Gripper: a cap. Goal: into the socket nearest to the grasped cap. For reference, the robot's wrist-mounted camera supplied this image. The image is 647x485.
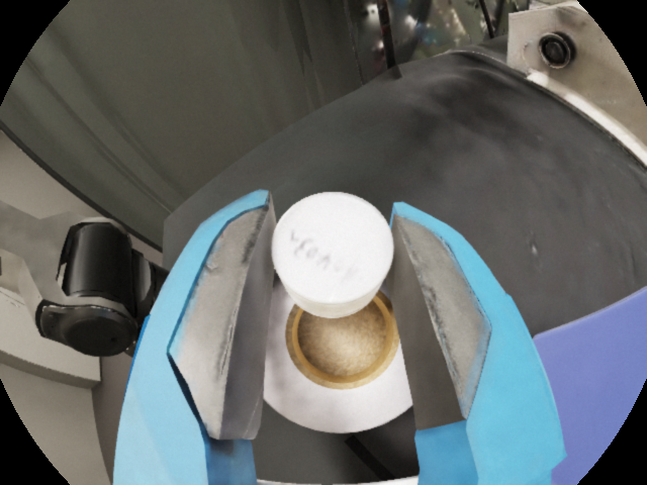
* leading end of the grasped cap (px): [332, 266]
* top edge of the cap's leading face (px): [331, 221]
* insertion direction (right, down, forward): [0.05, 0.32, 0.95]
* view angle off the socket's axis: 4°
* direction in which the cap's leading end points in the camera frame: [0.03, 0.42, 0.91]

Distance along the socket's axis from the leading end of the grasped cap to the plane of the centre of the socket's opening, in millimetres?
Unclear when looking along the axis: about 2 to 13 mm. A side view would settle it.
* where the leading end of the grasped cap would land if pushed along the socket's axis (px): [332, 269]
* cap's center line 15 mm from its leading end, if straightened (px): [331, 256]

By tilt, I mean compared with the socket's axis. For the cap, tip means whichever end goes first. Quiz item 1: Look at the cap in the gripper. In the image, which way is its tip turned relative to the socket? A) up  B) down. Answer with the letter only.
B

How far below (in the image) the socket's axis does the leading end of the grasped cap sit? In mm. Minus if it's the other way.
-26.9

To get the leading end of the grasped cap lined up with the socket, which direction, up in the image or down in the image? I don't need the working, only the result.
down

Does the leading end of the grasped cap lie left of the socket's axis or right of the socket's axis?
left

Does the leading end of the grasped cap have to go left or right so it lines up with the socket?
right
